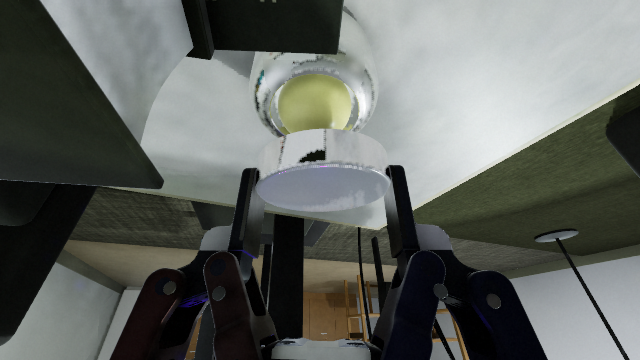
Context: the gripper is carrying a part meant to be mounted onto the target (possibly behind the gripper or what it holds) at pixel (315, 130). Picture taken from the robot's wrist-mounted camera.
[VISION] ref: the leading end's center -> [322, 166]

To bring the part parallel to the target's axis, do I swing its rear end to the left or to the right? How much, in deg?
0°
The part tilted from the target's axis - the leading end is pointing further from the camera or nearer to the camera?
Nearer
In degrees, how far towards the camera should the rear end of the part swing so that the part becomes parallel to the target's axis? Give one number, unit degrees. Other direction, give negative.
9
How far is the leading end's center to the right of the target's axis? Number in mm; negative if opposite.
3
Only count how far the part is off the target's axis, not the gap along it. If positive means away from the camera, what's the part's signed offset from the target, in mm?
+4 mm
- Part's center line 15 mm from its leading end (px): [323, 194]
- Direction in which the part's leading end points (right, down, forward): [-0.03, -0.92, 0.40]
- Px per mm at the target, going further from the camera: 1.3
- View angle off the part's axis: 63°
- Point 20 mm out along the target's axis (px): [315, 160]
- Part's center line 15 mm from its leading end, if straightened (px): [323, 192]
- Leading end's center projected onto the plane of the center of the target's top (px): [321, 135]
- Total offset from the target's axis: 5 mm
